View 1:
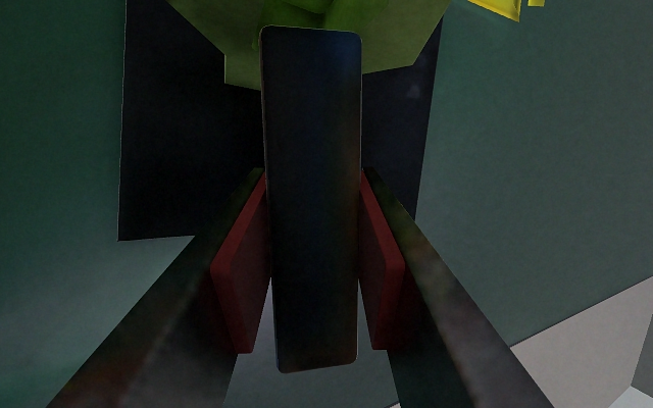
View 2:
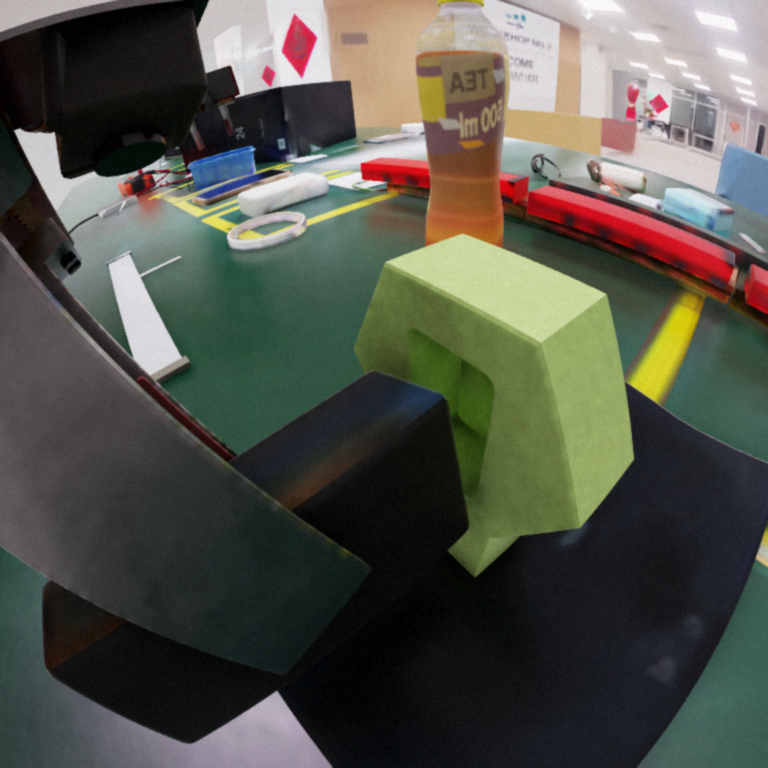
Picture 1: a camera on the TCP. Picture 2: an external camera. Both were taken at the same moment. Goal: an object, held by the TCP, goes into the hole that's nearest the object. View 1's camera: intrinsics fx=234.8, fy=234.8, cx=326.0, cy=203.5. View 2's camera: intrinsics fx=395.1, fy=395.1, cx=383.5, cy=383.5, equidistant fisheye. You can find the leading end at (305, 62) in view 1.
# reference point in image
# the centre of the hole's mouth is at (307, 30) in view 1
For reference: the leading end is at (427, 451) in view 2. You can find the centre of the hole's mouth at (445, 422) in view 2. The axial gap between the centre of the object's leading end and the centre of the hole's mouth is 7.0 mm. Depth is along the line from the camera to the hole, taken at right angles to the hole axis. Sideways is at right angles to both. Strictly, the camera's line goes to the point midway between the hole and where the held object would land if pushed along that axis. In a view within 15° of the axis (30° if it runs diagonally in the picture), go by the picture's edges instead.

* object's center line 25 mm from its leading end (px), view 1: (307, 147)
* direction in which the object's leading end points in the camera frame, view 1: [-0.01, -0.98, -0.17]
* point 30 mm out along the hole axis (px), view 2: (341, 492)
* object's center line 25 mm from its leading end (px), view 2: (346, 516)
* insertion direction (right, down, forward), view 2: [0.79, -0.46, 0.40]
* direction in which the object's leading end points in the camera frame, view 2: [0.74, -0.49, 0.47]
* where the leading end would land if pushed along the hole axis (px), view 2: (449, 436)
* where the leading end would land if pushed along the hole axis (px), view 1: (307, 37)
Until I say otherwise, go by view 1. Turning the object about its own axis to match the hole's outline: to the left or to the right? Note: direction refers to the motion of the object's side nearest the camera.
right
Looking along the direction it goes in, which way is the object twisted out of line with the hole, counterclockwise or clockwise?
It's twisted 15° counterclockwise out of line.
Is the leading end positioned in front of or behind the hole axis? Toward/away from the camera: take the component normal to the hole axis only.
behind
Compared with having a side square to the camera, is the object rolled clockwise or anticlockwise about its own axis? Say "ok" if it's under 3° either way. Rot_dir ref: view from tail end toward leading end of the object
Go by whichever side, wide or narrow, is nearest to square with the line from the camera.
clockwise
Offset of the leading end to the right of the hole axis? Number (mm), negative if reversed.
+0.2
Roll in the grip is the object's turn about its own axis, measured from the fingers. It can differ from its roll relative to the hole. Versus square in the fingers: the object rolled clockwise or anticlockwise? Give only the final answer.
clockwise
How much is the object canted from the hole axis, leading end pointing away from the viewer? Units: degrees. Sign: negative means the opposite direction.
-1
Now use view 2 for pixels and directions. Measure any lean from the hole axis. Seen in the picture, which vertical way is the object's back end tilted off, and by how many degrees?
Down, 4°
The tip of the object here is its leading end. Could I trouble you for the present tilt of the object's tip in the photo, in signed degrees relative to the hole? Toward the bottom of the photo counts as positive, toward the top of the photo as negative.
-4°
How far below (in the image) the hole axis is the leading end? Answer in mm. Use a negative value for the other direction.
+3.2
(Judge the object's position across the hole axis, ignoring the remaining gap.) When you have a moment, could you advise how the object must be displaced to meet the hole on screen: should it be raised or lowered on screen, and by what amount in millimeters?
Raised, 3.2 mm
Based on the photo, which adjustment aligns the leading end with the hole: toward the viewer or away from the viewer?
toward
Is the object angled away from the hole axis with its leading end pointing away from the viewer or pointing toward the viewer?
away
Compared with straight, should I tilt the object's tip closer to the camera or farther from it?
Closer to the camera.
